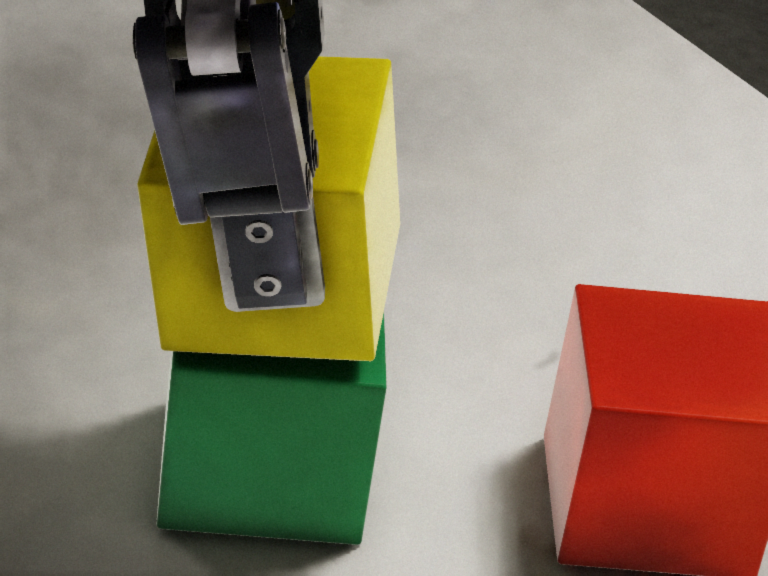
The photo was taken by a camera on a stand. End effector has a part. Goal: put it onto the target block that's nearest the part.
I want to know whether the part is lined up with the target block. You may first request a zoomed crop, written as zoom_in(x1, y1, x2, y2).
zoom_in(40, 90, 450, 500)
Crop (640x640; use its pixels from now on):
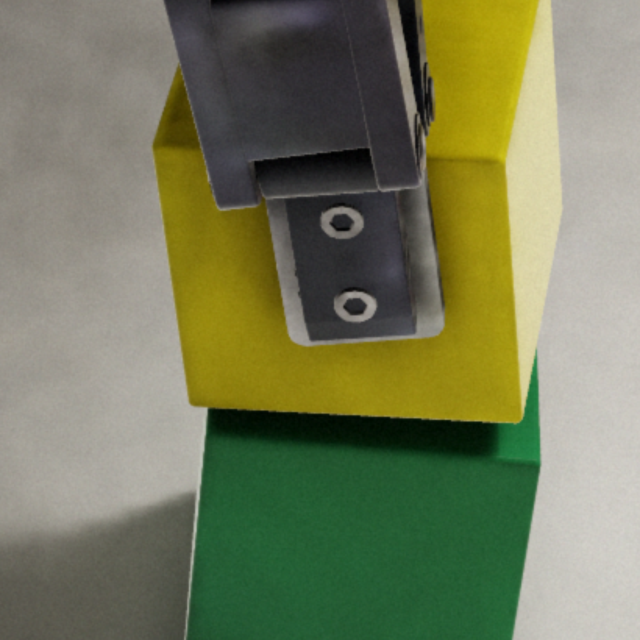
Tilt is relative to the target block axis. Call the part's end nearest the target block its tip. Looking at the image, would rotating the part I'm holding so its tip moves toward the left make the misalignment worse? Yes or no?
No
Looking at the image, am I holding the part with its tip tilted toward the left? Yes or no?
No
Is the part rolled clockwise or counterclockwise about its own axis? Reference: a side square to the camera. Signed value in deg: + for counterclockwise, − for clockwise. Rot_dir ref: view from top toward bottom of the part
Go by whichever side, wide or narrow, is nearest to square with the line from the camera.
-13
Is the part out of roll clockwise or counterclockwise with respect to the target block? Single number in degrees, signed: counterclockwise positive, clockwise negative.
-8
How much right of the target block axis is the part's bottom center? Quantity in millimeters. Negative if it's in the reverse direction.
-0.2
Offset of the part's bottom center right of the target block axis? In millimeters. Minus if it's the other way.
-0.2
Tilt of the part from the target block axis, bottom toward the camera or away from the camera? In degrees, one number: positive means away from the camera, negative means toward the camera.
5
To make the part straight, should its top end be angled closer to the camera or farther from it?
It should be angled farther from the camera.
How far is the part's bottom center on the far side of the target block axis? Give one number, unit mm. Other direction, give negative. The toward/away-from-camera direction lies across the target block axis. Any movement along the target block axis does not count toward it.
0.2
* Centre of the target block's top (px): [376, 348]
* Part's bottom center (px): [380, 307]
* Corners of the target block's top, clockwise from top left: [219, 238], [536, 267], [543, 464], [204, 435]
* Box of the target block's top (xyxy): [204, 238, 543, 464]
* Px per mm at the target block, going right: 6.6
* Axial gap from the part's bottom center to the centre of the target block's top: 7.5 mm
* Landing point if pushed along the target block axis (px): [375, 347]
